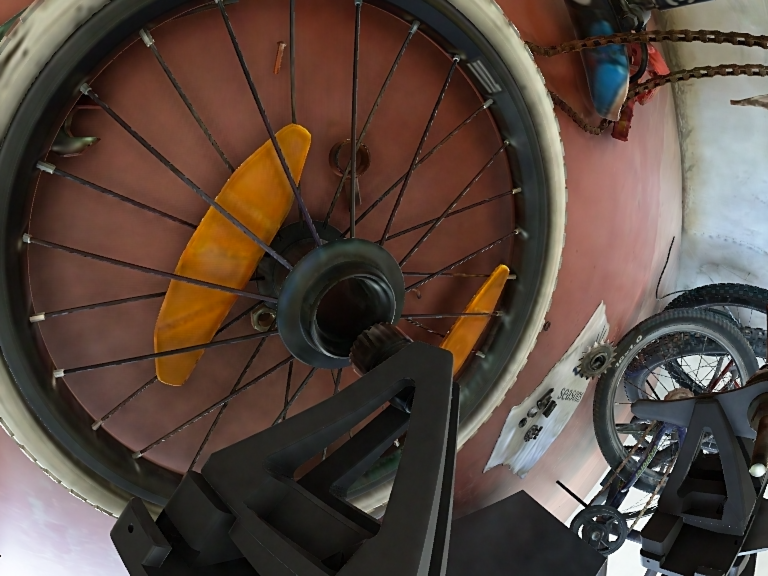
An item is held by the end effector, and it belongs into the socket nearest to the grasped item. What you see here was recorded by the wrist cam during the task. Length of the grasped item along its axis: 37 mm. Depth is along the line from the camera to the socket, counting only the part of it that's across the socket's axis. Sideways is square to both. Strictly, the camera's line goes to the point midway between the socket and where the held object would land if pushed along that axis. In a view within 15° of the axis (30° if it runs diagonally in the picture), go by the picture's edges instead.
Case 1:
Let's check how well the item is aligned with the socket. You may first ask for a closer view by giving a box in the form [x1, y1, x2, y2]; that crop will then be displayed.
[280, 240, 480, 440]
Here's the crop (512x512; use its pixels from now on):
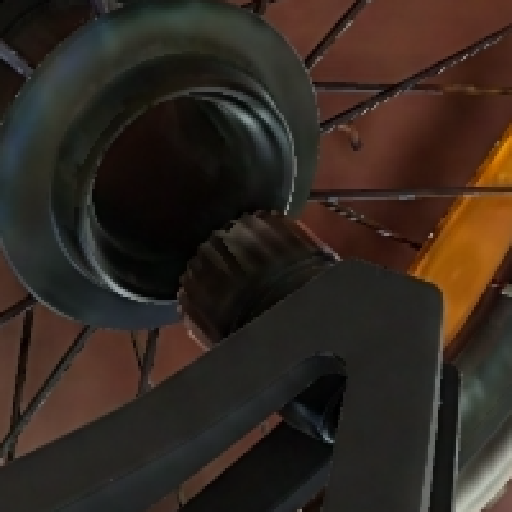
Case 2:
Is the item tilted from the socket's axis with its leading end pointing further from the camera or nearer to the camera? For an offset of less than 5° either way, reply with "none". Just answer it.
nearer
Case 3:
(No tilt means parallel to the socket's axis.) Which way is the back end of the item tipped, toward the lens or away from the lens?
Away from the lens
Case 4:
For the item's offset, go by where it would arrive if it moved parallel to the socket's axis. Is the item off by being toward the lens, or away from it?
Away from the lens, 9 mm.
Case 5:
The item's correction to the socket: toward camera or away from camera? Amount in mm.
Toward camera, 9 mm.
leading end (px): [235, 269]
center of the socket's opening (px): [193, 197]
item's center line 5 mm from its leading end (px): [255, 288]
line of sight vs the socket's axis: 36°
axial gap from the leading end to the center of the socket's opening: 8 mm
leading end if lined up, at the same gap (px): [217, 220]
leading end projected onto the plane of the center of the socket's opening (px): [211, 246]
